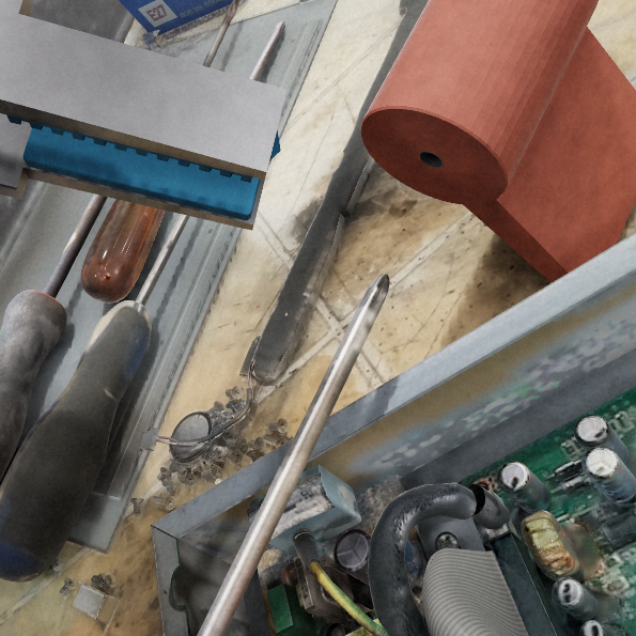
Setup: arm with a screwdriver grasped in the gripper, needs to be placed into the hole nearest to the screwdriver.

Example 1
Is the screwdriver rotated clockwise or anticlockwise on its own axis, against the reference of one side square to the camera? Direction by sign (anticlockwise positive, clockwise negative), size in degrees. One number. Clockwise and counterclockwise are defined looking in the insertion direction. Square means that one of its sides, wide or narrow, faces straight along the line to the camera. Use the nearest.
-32
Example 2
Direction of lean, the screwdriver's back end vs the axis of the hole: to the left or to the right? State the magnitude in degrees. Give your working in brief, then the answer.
Leading end at (386, 273)
50 mm back along its center line: (297, 454)
If it were straight, that would be at (292, 453)
The difference has a component of 4.9 px to the right
At about 4.33 px/mm, that's 4.9 / 4.33 = 1.1 mm
Its back end leans asin(1.1 / 50) = 1° that way, so its leading end points to the left
Final answer: Right, 1°
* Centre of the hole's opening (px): (431, 159)
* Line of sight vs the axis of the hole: 62°
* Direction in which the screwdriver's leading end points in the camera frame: [0.45, -0.85, 0.27]
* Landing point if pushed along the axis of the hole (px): (442, 164)
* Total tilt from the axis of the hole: 3°
